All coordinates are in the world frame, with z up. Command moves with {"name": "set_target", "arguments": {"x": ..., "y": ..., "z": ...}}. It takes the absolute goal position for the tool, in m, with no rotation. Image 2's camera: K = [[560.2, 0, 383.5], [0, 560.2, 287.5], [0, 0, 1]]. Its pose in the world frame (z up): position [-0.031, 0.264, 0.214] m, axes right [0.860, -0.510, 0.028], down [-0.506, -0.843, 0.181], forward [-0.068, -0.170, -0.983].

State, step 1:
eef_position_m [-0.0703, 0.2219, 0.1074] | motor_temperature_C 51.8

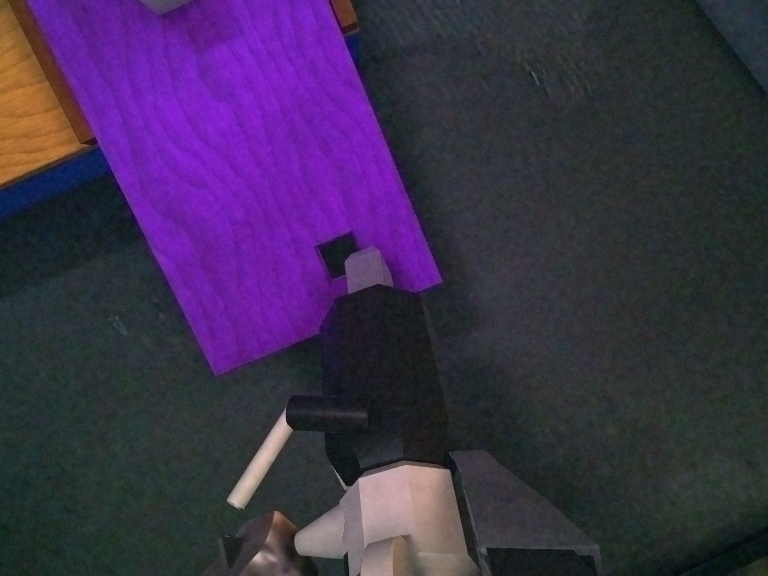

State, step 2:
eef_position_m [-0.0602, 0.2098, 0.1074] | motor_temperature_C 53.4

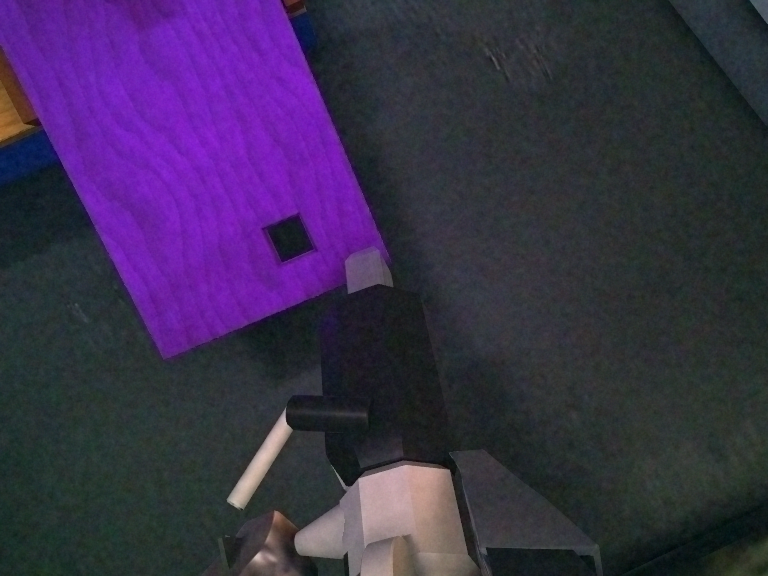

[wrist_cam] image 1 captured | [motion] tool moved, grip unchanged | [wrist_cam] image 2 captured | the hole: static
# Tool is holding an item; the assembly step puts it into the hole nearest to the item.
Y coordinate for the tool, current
0.2098 m

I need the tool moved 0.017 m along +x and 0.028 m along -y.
{"name": "set_target", "arguments": {"x": -0.0432, "y": 0.1818, "z": 0.1074}}
